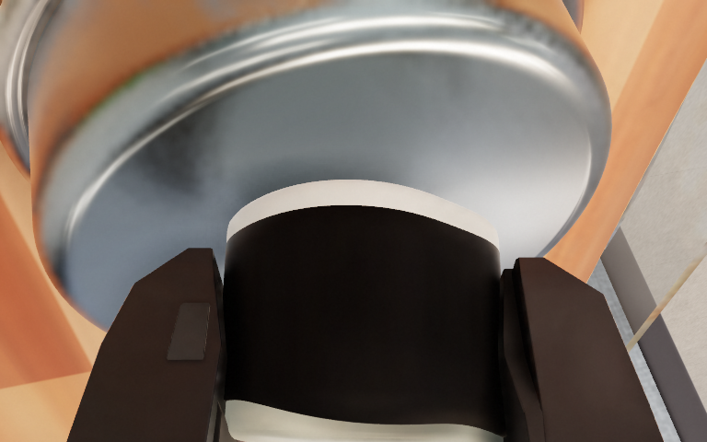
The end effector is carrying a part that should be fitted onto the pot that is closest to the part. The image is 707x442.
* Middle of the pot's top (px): x=344, y=243
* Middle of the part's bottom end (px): x=362, y=231
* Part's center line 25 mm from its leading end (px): x=361, y=434
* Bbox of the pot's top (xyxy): [53, 34, 608, 368]
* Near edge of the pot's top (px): x=285, y=51
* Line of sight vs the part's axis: 72 degrees
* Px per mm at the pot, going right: 6.7
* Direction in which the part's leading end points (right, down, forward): [0.01, -0.95, 0.32]
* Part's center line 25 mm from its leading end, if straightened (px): x=417, y=416
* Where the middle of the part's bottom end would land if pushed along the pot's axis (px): x=346, y=177

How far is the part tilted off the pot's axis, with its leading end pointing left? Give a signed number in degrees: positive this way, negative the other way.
-16

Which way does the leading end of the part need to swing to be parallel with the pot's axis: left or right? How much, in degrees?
Left, 16 degrees

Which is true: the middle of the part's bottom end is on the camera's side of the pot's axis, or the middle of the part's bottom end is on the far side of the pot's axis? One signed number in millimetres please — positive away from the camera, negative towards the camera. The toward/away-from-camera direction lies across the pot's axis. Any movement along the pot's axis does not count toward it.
-16

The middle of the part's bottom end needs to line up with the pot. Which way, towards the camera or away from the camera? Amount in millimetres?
Away, 16 mm

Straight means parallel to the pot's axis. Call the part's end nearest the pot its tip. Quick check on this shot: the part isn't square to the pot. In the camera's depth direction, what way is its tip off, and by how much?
Toward the camera, 14°
